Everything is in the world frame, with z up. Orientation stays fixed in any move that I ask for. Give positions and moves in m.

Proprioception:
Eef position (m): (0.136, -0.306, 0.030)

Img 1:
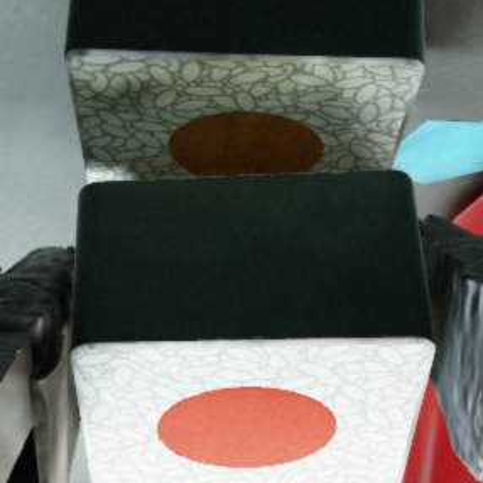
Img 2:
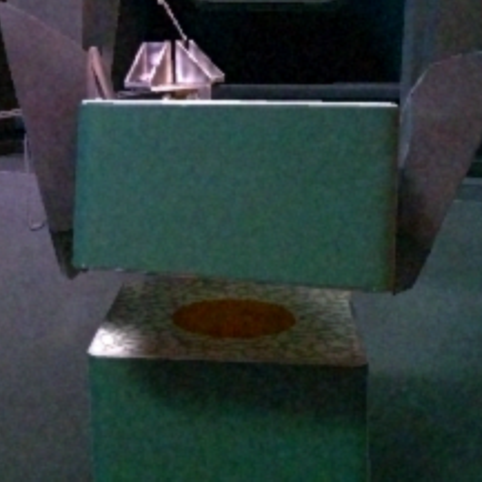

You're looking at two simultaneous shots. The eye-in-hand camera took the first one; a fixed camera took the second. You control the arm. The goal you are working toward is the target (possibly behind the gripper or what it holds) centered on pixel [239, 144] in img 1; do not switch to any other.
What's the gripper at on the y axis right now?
-0.306
